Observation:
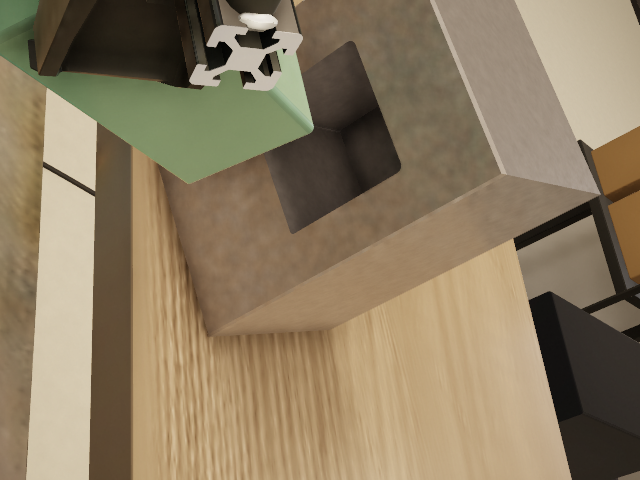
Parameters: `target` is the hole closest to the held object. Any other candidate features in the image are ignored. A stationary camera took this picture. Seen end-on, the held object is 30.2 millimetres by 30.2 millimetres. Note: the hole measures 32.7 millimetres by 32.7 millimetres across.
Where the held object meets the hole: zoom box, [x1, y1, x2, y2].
[160, 0, 520, 360]
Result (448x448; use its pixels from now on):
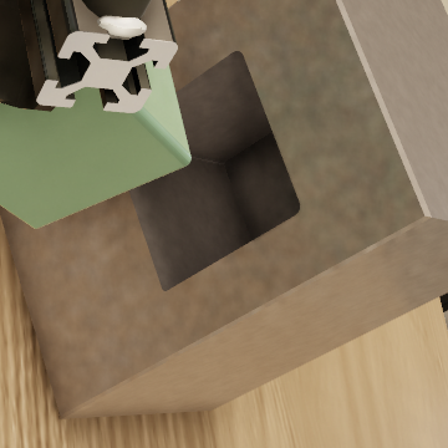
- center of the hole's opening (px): [201, 172]
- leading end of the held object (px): [98, 123]
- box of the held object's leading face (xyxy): [11, 17, 195, 232]
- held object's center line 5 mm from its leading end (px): [84, 110]
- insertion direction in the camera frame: [0.60, 0.04, 0.80]
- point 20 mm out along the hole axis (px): [128, 157]
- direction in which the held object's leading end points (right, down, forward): [0.40, 0.31, 0.86]
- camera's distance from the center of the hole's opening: 21.5 cm
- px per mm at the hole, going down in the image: 5.6
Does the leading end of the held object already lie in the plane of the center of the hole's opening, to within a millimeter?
no
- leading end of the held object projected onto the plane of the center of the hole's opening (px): [173, 141]
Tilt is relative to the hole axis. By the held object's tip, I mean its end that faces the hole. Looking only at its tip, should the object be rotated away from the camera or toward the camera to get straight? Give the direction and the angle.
Toward the camera, 8°
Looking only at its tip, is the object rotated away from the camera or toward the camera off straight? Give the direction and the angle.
Away from the camera, 8°
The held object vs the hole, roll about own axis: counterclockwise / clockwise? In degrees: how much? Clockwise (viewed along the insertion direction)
clockwise, 2°
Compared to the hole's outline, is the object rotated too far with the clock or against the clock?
with
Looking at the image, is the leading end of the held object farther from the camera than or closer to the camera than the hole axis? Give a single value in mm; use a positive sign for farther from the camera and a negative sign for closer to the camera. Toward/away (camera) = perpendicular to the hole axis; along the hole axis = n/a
7.8
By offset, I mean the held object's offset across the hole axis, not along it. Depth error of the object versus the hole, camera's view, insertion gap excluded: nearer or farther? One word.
farther
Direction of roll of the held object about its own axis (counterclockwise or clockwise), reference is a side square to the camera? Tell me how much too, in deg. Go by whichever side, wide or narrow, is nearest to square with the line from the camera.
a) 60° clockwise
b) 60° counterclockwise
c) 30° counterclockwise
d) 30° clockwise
d
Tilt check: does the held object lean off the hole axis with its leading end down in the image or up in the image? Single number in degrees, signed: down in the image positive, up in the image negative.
18
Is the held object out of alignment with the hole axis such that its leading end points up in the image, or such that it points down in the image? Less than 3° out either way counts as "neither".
down
